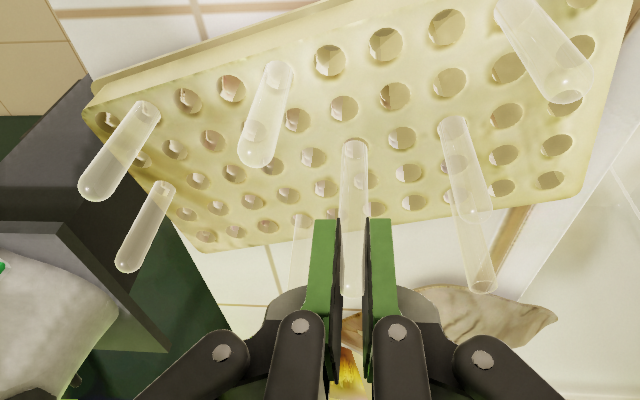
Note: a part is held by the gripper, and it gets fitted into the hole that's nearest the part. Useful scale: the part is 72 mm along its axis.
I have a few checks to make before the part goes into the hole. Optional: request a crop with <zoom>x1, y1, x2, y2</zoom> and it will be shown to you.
<zoom>300, 110, 410, 220</zoom>
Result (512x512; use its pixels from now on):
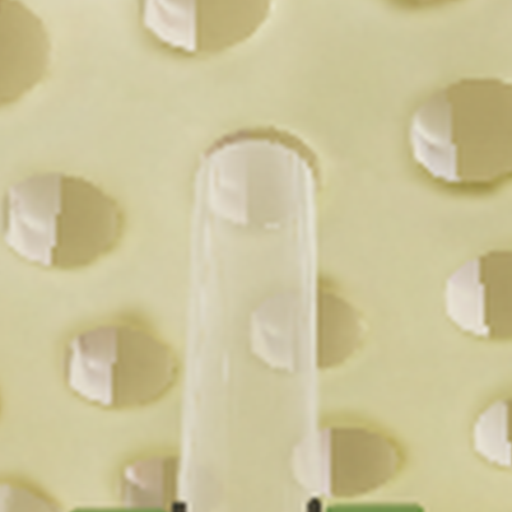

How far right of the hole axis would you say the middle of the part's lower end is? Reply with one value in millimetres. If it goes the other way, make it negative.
-0.4

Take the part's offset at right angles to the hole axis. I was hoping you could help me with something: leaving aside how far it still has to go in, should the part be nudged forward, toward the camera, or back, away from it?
back

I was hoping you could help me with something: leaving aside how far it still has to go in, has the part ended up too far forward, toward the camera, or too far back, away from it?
forward

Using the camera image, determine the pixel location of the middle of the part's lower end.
(254, 184)

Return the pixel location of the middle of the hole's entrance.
(258, 177)

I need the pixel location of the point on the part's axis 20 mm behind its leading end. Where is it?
(251, 330)

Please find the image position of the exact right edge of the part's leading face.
(314, 184)

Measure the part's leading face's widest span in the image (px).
118

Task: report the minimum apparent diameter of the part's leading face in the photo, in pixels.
92

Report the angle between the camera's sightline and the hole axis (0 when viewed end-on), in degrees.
39

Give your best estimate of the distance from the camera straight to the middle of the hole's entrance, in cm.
17.1 cm

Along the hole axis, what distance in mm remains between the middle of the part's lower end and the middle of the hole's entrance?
3.4 mm

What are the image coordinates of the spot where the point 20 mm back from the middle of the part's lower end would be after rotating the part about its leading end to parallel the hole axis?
(252, 329)

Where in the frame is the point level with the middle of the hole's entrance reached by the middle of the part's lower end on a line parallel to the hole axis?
(254, 161)

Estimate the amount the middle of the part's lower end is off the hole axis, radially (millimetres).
2.0
